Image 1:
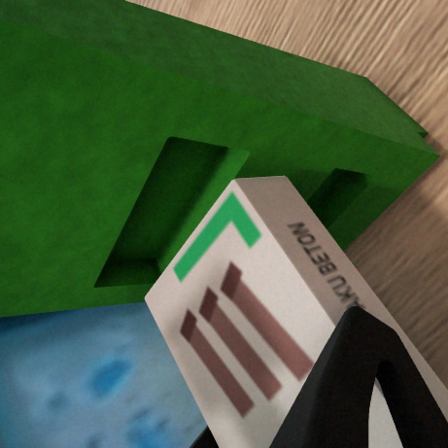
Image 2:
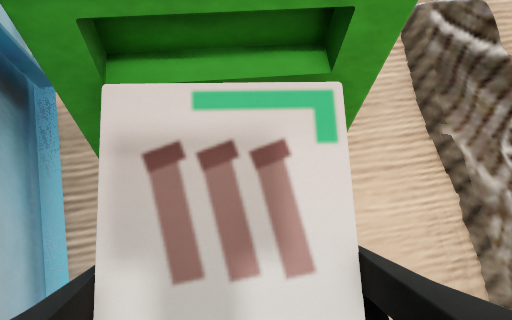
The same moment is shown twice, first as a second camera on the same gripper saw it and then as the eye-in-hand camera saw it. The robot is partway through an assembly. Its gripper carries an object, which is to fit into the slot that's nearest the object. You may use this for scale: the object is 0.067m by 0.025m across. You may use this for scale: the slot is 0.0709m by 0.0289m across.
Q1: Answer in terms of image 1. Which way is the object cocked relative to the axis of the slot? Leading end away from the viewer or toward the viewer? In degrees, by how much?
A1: 10° toward

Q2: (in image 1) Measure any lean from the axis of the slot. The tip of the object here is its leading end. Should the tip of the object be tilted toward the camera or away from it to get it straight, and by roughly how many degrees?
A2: Away from the camera, 10°

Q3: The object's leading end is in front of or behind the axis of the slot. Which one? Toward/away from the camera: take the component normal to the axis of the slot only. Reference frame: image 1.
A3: behind

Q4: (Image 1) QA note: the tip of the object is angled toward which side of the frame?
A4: Left

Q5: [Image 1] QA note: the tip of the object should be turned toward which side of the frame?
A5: Right

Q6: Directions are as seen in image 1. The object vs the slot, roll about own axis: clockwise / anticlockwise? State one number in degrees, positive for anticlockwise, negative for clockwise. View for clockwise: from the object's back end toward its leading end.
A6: 0

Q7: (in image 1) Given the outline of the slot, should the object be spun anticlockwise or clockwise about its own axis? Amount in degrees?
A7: 0°
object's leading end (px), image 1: [209, 240]
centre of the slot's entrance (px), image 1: [166, 224]
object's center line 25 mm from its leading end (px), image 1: [246, 301]
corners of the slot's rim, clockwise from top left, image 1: [168, 135], [251, 151], [164, 282], [92, 287]
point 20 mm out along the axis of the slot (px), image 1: [185, 273]
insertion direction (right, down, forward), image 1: [-0.41, -0.74, 0.53]
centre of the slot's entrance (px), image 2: [220, 49]
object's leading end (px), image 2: [224, 98]
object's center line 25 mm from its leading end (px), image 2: [227, 178]
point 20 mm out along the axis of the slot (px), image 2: [227, 110]
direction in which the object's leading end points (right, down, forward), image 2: [-0.05, -0.97, 0.23]
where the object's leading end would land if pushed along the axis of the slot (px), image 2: [222, 79]
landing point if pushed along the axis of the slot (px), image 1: [202, 225]

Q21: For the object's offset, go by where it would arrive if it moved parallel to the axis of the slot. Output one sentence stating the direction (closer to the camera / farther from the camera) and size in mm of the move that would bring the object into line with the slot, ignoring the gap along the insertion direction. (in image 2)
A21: Move it 14 mm closer to the camera.

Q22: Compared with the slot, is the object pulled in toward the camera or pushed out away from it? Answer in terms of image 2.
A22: Pushed out
